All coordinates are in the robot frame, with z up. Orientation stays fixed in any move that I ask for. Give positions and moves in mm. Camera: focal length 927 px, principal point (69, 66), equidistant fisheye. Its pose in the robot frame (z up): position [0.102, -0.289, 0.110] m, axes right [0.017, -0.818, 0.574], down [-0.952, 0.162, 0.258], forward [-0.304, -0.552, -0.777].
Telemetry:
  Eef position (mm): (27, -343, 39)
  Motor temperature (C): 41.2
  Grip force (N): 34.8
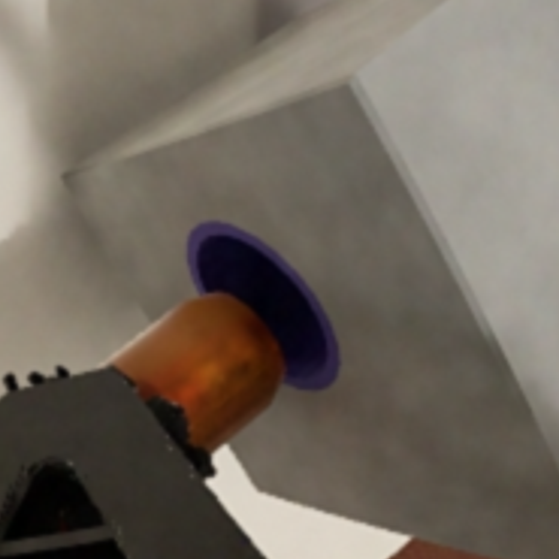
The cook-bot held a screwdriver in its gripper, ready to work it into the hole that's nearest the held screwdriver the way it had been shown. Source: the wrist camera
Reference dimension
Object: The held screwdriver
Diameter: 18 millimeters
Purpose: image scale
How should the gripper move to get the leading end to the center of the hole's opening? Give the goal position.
(30, -345, 39)
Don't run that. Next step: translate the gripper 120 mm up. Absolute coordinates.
(27, -343, 159)
